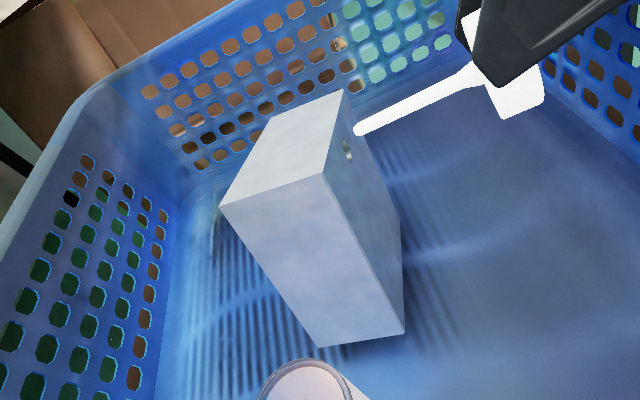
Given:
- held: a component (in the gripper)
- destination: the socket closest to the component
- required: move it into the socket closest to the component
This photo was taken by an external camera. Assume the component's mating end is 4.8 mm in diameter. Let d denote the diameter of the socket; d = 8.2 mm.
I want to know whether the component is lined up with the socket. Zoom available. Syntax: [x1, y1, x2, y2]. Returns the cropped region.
[300, 40, 460, 200]
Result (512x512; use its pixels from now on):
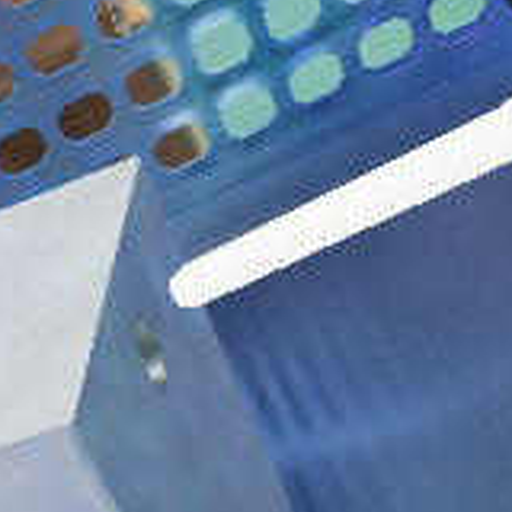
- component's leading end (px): (176, 293)
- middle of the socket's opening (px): (151, 355)
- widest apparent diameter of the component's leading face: 38 px
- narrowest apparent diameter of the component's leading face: 10 px
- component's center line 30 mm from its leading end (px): (434, 168)
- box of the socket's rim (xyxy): [136, 320, 165, 389]
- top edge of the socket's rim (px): (139, 320)
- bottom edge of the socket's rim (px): (162, 389)
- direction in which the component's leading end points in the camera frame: [-0.84, 0.36, 0.40]
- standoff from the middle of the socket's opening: 5 mm
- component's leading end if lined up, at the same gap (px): (192, 340)
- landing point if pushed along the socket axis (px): (134, 308)
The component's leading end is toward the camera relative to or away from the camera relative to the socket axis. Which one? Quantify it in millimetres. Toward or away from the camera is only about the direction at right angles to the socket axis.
0 mm
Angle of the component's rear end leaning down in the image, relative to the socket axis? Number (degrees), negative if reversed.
-6
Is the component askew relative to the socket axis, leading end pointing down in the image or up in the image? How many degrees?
down, 6°
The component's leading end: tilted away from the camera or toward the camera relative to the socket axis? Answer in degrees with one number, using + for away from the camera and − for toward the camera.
3
